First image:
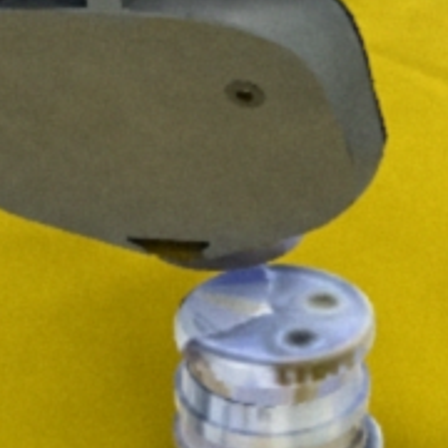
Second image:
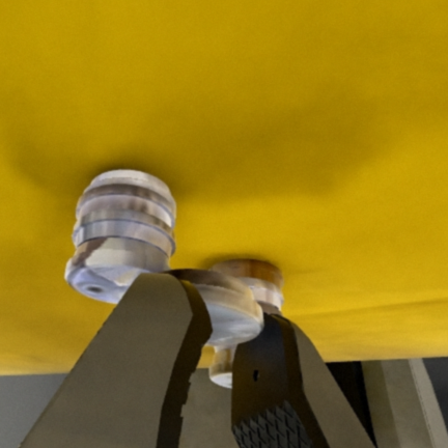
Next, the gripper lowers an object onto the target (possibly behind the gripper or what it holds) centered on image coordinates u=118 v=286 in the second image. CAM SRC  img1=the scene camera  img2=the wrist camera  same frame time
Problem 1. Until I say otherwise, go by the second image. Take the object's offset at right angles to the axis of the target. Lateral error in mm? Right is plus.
16.9 mm

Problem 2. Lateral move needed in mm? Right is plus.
-16.9 mm

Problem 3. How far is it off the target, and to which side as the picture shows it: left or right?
16.9 mm to the right

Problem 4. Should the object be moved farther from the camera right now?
Yes
